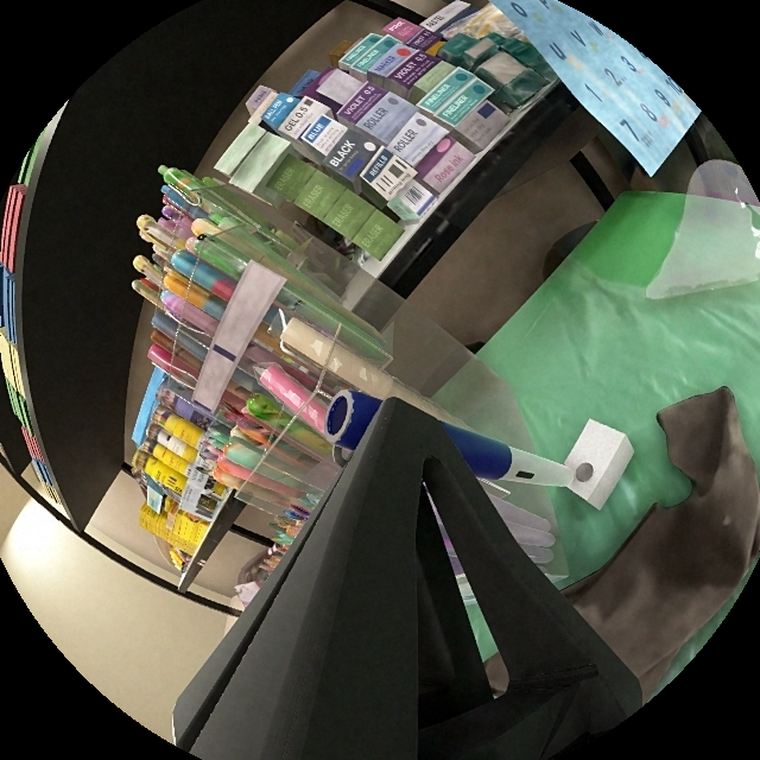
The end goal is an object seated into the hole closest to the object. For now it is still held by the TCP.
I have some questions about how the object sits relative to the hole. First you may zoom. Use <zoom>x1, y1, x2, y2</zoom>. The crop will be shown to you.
<zoom>520, 420, 640, 540</zoom>
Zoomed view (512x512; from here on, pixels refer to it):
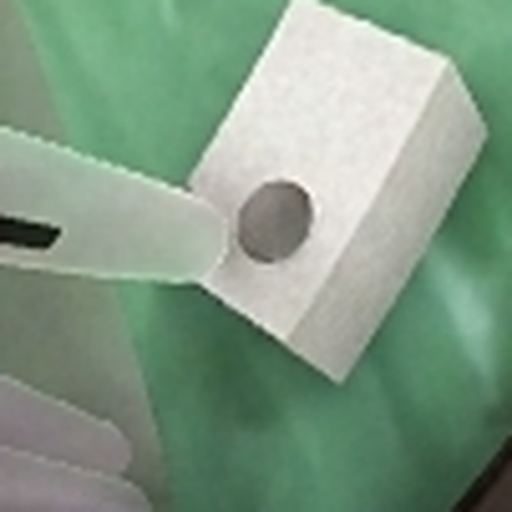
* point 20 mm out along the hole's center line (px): (226, 177)
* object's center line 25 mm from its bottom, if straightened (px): (119, 181)
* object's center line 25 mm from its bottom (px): (135, 228)
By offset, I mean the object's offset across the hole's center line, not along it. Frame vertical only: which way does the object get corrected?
Toward the top
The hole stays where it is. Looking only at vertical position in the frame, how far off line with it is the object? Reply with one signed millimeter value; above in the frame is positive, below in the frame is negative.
-5 mm
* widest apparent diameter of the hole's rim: 88 px
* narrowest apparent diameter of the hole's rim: 72 px
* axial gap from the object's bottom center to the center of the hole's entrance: 19 mm
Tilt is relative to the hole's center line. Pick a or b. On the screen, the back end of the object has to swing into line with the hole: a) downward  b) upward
b
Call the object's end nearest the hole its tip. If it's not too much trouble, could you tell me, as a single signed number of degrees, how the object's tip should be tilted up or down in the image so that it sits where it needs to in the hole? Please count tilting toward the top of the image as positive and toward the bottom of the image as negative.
-14°
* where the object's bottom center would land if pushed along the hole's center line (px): (246, 278)
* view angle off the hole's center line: 27 deg
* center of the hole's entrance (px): (274, 221)
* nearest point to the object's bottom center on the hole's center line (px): (229, 179)
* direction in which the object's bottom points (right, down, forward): [0.79, 0.33, 0.51]
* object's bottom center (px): (198, 242)
